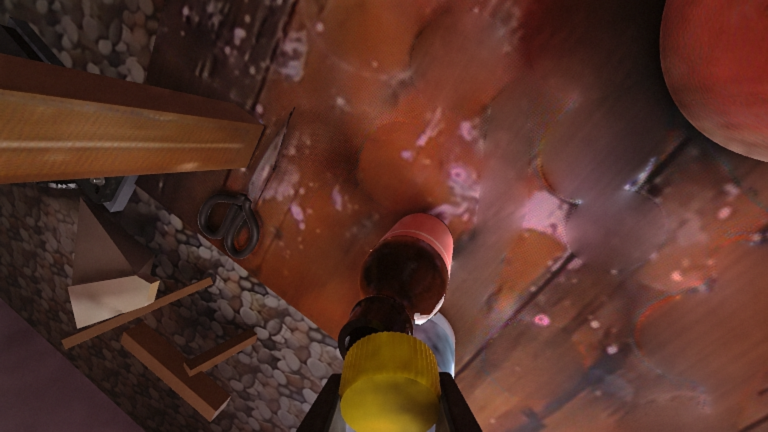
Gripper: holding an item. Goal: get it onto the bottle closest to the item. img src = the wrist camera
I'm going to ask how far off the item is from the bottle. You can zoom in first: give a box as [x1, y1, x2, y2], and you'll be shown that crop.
[280, 222, 490, 432]
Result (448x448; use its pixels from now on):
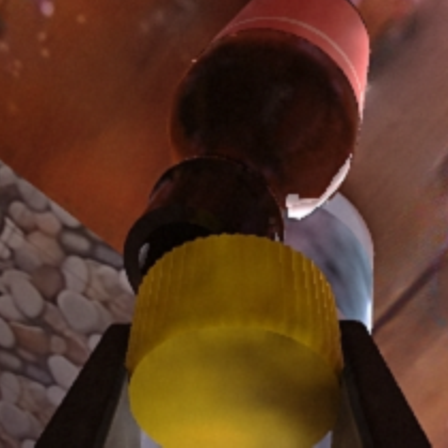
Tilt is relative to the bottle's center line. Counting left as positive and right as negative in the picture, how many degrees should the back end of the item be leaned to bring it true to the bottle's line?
17°
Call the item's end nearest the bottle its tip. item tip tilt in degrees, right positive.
-17
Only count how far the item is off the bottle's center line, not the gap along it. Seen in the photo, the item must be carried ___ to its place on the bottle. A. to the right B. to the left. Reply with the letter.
B
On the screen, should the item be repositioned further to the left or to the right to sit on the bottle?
It should be repositioned further to the left.
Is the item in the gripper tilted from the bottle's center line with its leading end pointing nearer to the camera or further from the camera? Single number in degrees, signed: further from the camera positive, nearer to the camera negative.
-4
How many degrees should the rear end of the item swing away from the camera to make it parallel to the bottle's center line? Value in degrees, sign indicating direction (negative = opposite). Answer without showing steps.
-4
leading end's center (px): (235,309)
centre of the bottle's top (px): (190,272)
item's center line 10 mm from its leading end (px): (234,372)
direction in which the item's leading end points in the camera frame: [0.03, -0.38, 0.93]
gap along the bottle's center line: 0.5 cm
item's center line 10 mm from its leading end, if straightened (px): (217,361)
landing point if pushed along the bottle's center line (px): (243,285)
